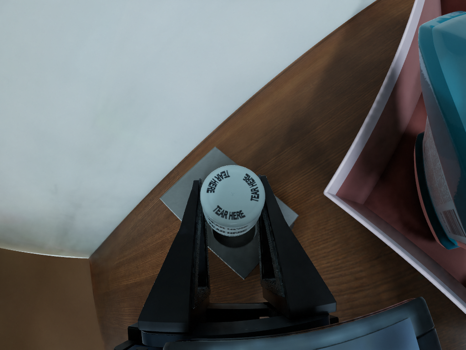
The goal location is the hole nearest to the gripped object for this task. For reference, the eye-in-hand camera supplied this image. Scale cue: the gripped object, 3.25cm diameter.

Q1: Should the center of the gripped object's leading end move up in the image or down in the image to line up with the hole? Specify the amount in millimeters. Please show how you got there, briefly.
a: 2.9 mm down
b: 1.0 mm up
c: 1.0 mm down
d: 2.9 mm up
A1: Leading end at x=231, y=210, hole at x=234, y=224
Gap along the axis ≈ 26.3 mm
Pushed straight in, it lands at x=231, y=220
Its miss has a component of 3.9 px up in the image
Scale that way ≈ 1.36 px/mm
Offset = 3.9 / 1.36 = 2.9 mm
Answer: a
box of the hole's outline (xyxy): [210, 201, 258, 247]
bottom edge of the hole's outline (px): x=234, y=247
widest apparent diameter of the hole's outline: 48 px
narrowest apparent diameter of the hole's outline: 46 px
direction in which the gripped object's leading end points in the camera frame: [-0.02, 0.39, 0.92]
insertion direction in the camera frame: [-0.01, 0.41, 0.91]
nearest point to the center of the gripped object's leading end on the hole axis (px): x=234, y=215
